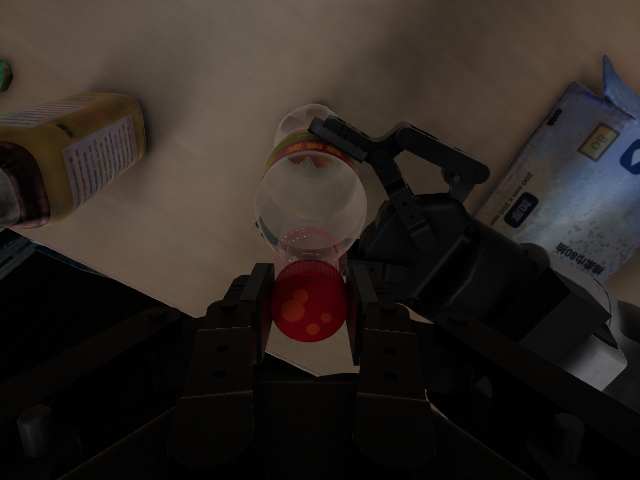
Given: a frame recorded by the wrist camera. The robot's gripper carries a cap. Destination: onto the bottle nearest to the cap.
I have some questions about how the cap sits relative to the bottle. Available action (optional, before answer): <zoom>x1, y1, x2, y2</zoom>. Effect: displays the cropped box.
<zoom>240, 210, 360, 330</zoom>
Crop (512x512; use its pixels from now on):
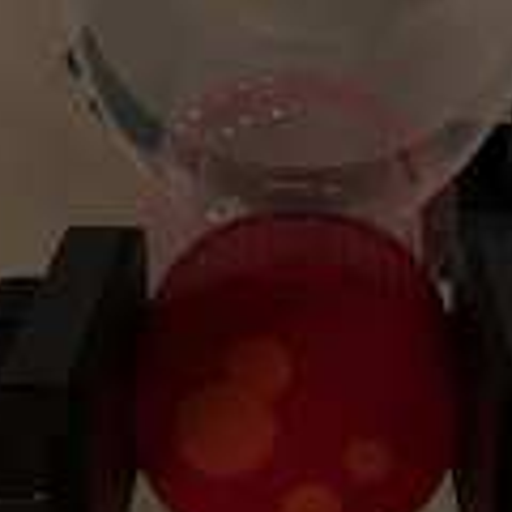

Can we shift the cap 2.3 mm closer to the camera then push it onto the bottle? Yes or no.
No. Tilt the cap's rear end 12° farther from the camera, pivoting on its leading end. Then make that move, and guide it straight on.

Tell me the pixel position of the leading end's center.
(297, 350)

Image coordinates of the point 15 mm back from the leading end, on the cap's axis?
(297, 420)

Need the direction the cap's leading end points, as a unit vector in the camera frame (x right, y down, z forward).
[-0.02, -0.28, 0.96]

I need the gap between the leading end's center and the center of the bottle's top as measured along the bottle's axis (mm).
6.6 mm

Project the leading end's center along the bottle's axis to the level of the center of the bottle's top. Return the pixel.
(296, 311)

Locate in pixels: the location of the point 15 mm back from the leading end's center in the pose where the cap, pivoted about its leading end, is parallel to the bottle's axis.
(298, 451)
